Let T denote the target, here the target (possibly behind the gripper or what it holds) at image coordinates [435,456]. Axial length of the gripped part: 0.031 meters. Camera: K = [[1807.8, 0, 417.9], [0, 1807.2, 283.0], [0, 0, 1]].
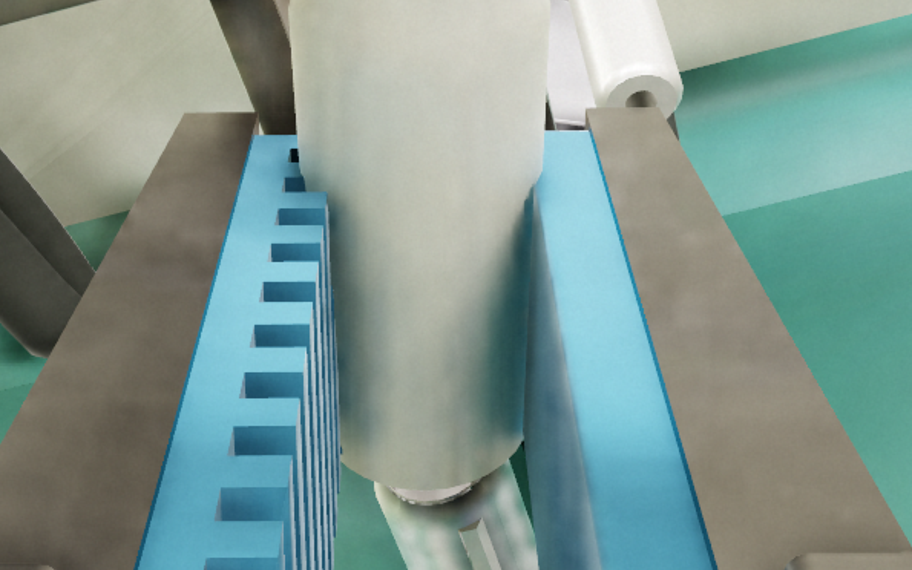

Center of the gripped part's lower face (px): (423, 414)
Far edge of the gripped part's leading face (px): (396, 341)
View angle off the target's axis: 40 degrees
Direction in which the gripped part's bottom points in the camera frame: [0.01, 0.72, 0.69]
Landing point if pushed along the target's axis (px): (441, 459)

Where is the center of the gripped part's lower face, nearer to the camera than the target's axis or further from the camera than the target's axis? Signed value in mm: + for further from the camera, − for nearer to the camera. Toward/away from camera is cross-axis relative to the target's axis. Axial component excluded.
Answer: 0

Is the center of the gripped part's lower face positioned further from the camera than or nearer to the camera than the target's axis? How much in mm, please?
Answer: 0 mm
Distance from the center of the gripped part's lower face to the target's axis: 0 mm
